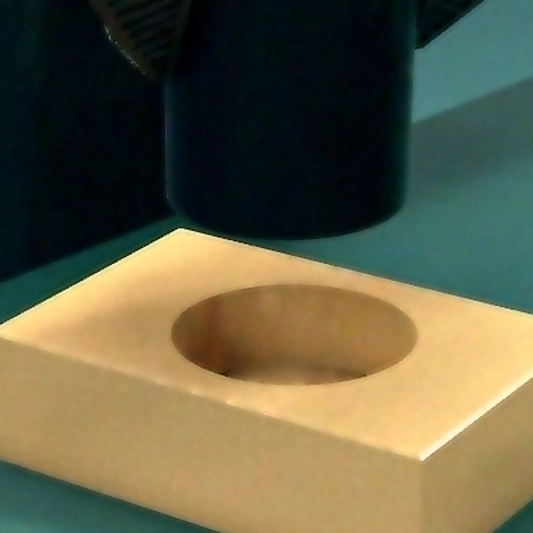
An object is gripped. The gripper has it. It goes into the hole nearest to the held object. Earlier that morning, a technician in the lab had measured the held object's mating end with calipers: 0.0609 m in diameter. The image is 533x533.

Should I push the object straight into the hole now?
Not yet. Move the object 2.2 mm right and 11.7 mm toward the camera. Then slide it straight in.
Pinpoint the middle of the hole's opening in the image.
[293, 332]
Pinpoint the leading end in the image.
[287, 194]
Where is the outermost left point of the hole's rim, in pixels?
[170, 331]
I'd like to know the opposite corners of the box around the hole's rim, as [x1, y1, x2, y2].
[171, 284, 417, 385]
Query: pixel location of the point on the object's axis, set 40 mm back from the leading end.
[289, 40]
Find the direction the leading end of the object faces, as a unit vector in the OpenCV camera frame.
[0.03, 0.87, 0.48]
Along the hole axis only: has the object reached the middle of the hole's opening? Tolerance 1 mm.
no
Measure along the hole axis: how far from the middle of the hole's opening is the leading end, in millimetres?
32.7 mm
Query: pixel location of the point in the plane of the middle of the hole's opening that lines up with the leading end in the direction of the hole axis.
[285, 313]
